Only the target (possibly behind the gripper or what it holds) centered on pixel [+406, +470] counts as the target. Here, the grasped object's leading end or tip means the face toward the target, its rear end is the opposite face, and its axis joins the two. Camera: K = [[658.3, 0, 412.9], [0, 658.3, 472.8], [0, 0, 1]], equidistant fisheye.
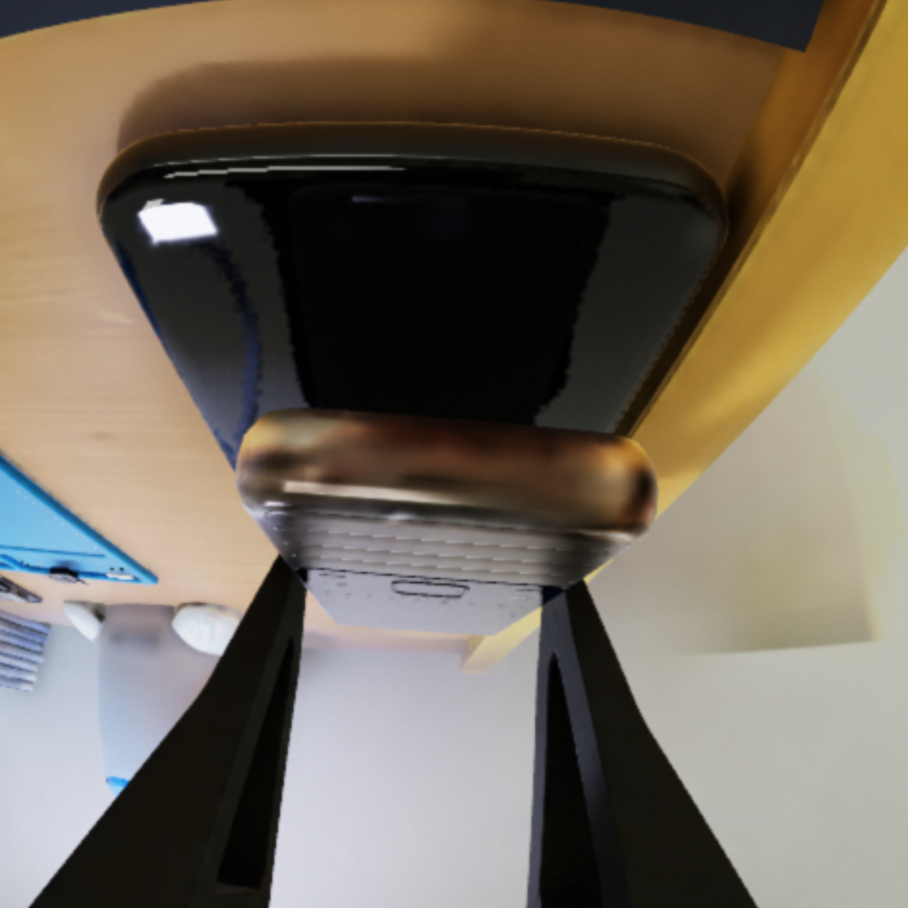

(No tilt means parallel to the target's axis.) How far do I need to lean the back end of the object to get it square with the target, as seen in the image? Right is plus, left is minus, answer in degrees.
2.4°

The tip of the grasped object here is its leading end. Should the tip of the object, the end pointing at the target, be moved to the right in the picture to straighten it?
No

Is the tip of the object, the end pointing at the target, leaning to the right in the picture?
Yes

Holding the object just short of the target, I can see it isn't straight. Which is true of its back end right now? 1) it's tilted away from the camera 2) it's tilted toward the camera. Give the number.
1

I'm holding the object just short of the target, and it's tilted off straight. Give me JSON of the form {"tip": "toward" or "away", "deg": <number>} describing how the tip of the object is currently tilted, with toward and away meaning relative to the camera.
{"tip": "toward", "deg": 3.4}

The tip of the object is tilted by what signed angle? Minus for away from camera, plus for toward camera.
+3.4°

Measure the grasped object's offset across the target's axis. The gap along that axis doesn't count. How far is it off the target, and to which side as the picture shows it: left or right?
4.5 mm to the right
